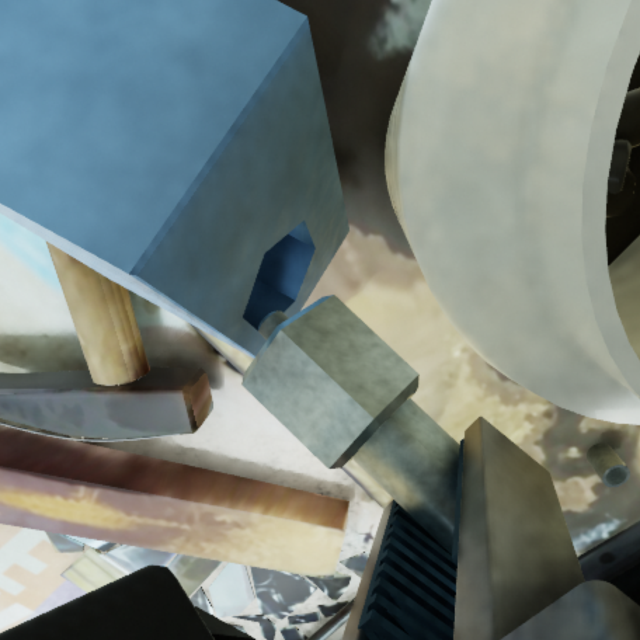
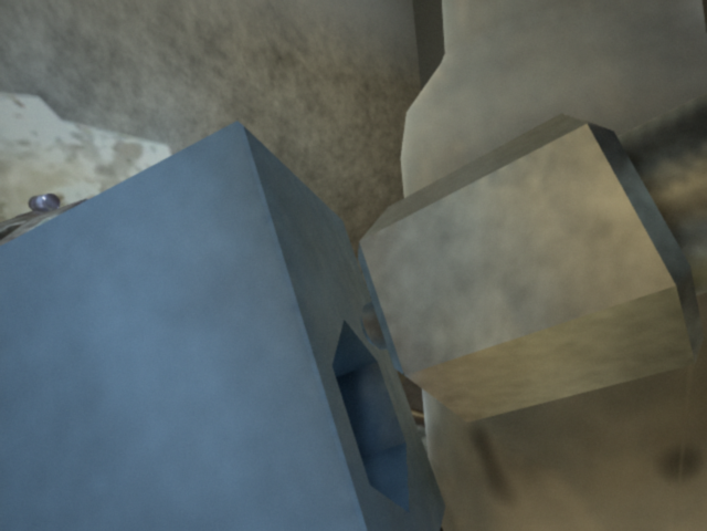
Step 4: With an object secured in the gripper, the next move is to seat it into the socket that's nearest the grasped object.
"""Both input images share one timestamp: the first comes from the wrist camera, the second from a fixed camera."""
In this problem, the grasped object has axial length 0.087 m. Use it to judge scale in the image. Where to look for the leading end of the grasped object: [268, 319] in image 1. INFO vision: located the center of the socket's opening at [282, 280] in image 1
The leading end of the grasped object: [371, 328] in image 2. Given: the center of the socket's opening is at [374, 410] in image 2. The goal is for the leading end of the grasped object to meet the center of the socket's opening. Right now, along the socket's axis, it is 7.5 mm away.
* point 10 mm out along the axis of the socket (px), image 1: [312, 296]
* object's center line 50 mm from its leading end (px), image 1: [410, 455]
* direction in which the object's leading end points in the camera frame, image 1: [-0.73, -0.68, 0.05]
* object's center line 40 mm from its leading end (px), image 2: [639, 220]
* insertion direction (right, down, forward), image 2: [-0.90, 0.38, 0.19]
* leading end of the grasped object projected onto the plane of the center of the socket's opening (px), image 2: [329, 344]
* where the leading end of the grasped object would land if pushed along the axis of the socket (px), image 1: [242, 306]

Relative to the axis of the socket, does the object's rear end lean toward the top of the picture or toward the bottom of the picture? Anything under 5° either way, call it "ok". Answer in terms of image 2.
ok

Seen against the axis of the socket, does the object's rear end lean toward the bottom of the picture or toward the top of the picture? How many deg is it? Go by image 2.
down, 0.9°

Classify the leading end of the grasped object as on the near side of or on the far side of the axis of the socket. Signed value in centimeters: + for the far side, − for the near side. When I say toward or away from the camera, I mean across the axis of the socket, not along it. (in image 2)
-1.30

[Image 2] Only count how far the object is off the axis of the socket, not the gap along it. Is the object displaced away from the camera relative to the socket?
No

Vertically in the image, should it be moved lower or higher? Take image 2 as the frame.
Lower

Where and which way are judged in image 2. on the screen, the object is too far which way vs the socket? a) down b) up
b

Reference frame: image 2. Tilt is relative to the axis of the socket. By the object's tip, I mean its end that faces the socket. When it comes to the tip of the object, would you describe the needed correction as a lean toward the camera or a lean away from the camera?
Toward

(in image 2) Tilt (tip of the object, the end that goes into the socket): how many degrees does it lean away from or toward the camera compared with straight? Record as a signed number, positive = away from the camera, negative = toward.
14.6°
